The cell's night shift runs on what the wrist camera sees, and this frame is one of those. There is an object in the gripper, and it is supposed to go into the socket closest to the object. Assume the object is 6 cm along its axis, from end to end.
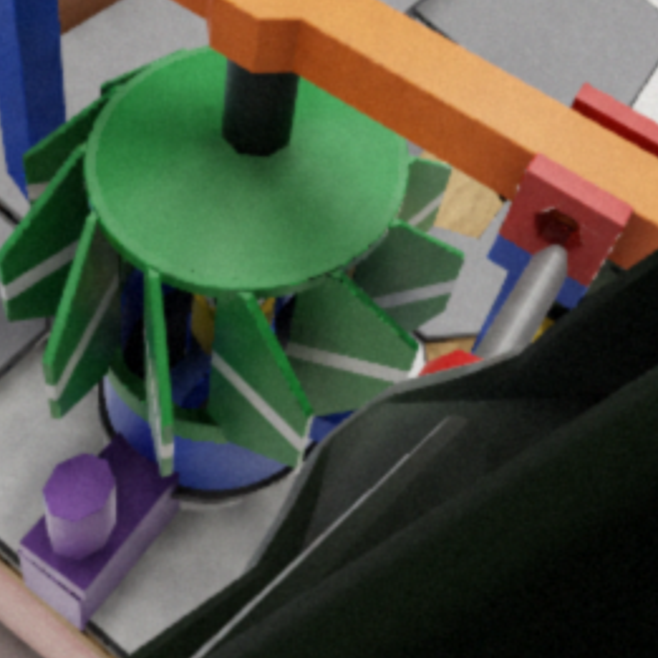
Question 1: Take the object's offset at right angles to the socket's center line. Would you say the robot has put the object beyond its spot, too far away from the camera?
No
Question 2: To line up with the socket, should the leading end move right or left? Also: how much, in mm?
Left, 2 mm
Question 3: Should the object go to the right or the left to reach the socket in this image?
The left
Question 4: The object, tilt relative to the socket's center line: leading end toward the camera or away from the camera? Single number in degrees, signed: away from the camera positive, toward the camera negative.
11
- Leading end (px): [557, 252]
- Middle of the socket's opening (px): [557, 230]
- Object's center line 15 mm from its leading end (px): [523, 312]
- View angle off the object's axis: 41°
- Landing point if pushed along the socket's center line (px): [573, 225]
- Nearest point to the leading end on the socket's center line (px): [541, 256]
